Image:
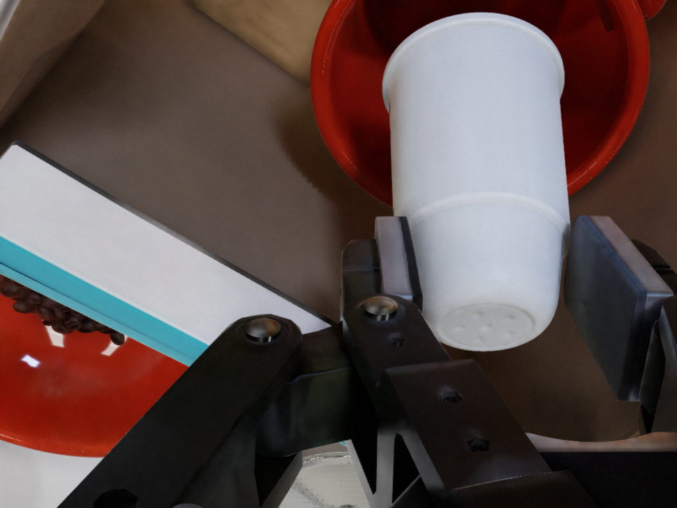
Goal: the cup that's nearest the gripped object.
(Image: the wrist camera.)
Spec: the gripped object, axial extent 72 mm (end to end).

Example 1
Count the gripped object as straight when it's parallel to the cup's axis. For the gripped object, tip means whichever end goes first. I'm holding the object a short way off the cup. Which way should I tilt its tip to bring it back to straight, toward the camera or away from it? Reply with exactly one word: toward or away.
away
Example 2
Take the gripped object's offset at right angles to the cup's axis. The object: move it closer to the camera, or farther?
Farther
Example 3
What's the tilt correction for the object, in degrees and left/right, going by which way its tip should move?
2° left
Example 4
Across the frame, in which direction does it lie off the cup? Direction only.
left
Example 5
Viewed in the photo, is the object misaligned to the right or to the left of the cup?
Left
